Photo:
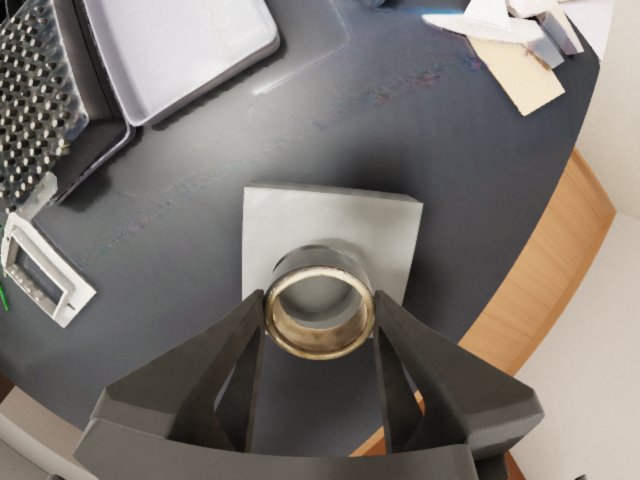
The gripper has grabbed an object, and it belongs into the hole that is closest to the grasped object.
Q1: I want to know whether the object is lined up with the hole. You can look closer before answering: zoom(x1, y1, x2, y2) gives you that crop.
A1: zoom(200, 170, 410, 380)
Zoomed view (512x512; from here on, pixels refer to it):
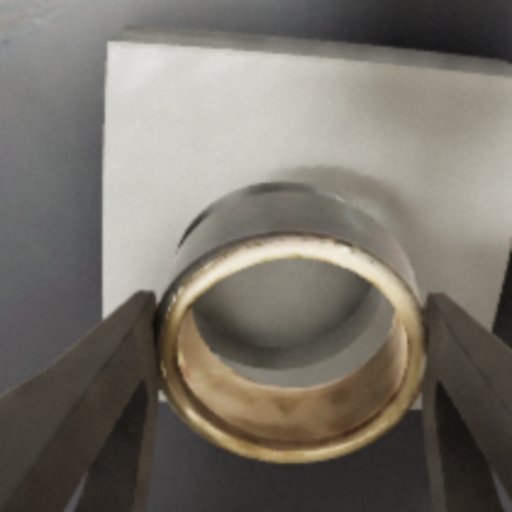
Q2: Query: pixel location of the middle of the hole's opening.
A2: [280, 281]
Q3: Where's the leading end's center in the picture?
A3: [291, 307]
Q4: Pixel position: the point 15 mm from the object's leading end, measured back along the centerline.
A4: [292, 354]
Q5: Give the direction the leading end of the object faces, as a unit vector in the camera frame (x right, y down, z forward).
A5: [0.00, -0.33, 0.94]
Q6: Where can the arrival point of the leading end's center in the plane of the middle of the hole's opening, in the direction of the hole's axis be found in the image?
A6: [281, 242]
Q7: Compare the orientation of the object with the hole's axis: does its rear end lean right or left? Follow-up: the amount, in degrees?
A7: left, 5 degrees
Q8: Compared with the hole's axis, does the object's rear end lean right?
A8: no
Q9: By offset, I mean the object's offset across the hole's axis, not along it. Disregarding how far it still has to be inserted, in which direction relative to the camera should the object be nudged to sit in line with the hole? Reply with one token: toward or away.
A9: away
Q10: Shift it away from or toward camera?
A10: Away
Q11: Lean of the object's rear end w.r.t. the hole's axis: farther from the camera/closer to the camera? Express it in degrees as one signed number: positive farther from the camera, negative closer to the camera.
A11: 0
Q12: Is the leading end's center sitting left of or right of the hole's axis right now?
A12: right
